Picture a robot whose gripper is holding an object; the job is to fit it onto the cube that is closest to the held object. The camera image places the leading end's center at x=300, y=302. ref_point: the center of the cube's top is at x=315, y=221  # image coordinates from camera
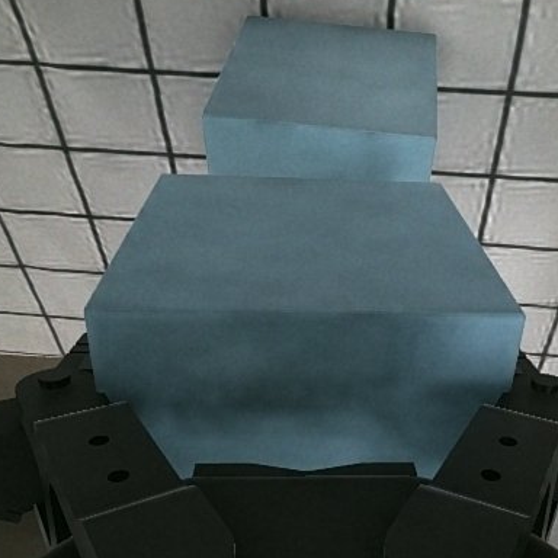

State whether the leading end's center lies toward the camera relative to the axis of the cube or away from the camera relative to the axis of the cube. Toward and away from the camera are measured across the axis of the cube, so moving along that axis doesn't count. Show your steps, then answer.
Leading end at x=300, y=302, cube at x=315, y=221
Gap along the axis ≈ 48.7 mm
Pushed straight on, it lands at x=322, y=195
Its miss has a component of 26.5 px toward the camera
Scale that way ≈ 2.43 px/mm
Offset = 26.5 / 2.43 = 10.9 mm
So: toward

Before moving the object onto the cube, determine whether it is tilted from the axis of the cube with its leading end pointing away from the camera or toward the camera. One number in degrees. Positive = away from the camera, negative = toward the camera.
19

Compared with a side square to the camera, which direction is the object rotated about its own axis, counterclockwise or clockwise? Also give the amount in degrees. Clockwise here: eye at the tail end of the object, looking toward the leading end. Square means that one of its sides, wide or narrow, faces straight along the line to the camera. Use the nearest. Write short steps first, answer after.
Across its leading end, its midline runs from x=171, y=300 to x=425, y=304
Square to the camera, that would run from x=171, y=306 to x=426, y=299
So it's rolled about 3° clockwise
So: clockwise, 3 degrees
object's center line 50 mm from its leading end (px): x=304, y=415
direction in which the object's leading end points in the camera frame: [-0.08, -0.50, 0.86]
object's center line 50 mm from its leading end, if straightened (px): x=268, y=462
